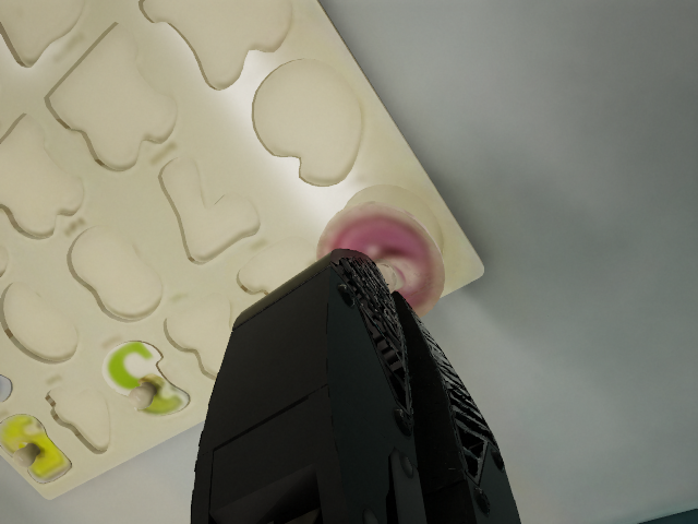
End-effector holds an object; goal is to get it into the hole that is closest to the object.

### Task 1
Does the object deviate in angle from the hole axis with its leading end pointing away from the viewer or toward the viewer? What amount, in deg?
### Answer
4° toward
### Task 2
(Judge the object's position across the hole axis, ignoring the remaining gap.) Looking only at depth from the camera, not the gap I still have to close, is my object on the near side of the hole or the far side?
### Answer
It's on the near side.
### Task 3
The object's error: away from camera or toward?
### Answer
Toward the camera.
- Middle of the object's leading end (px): (382, 263)
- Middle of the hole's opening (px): (390, 239)
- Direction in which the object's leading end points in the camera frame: [0.15, -0.44, 0.89]
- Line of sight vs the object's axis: 27°
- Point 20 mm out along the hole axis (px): (385, 257)
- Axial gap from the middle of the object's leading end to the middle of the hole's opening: 35.2 mm
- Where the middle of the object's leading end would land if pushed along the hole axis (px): (391, 230)
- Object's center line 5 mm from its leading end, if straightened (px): (380, 269)
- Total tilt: 5°
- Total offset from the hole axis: 3.7 mm
